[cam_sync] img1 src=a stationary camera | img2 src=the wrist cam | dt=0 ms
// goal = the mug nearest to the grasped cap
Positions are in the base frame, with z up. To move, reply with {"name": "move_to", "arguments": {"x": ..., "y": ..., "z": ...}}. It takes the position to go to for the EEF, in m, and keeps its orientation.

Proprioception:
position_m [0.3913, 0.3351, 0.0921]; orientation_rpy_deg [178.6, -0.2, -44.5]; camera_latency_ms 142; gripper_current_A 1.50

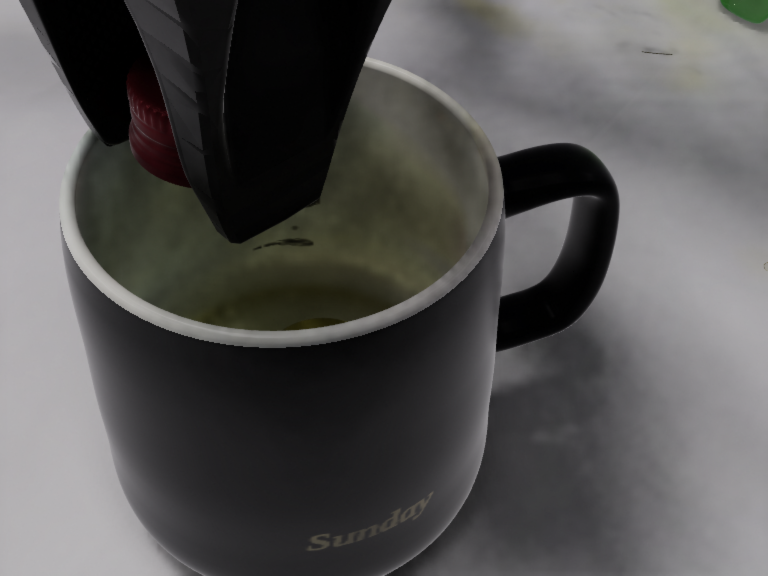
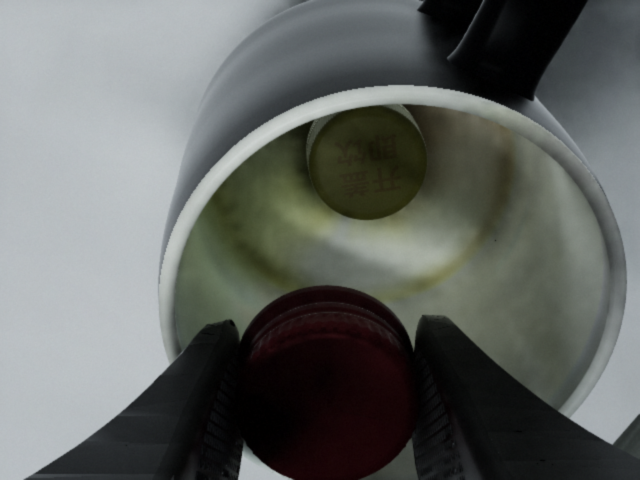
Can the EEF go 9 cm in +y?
{"name": "move_to", "arguments": {"x": 0.3913, "y": 0.4251, "z": 0.0921}}
